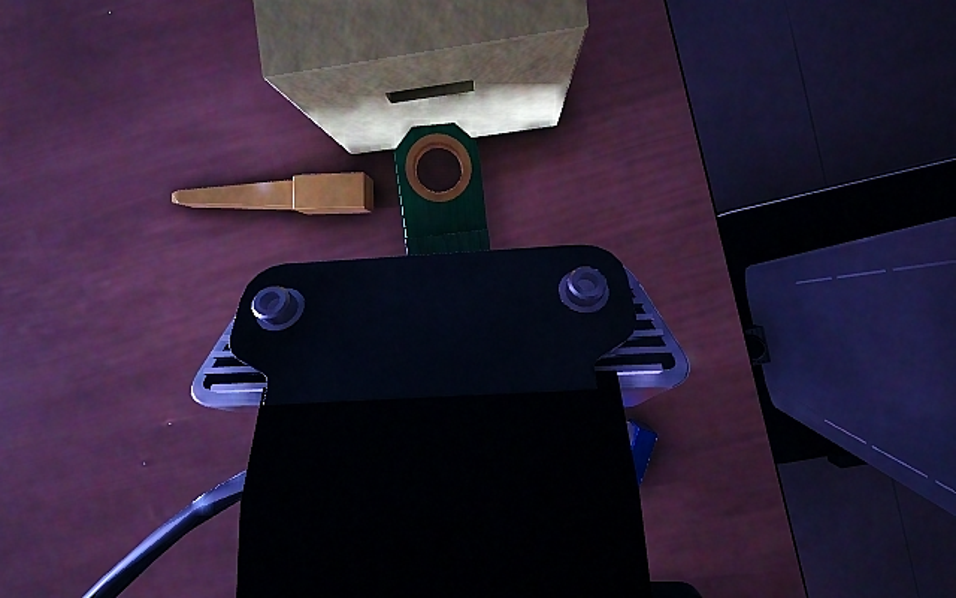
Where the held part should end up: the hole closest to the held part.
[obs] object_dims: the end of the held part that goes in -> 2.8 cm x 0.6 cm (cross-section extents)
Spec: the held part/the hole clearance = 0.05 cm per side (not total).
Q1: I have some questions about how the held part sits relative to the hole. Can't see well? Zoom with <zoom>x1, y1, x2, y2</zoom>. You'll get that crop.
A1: <zoom>290, 10, 540, 260</zoom>
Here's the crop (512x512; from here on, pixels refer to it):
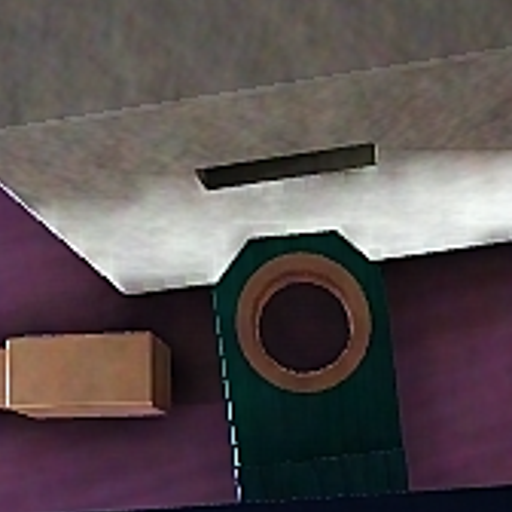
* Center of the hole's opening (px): [287, 167]
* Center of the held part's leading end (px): [293, 239]
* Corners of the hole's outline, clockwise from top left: [193, 169], [375, 142], [378, 165], [206, 191]
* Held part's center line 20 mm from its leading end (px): [308, 363]
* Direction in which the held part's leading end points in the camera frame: [-0.11, -0.98, -0.13]
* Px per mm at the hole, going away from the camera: 3.3
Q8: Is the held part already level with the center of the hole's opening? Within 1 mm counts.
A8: No
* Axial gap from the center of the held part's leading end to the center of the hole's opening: 10.2 mm
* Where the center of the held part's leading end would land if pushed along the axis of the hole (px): [286, 176]
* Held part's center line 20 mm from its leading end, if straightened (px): [307, 361]
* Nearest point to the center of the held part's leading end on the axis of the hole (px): [295, 231]
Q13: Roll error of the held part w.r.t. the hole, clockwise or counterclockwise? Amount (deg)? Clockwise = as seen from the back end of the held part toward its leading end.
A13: 8 deg clockwise
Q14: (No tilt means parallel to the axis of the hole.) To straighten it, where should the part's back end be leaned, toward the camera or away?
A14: It should be leaned toward the camera.
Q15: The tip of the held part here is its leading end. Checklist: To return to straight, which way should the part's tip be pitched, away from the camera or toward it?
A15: The tip should be pitched 6° away from the camera.
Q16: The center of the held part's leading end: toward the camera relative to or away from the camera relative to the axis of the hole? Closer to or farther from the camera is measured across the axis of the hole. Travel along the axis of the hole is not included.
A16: Away
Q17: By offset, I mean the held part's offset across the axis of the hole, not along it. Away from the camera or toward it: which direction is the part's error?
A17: Away from the camera.
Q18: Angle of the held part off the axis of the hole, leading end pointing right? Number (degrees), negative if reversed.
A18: -1
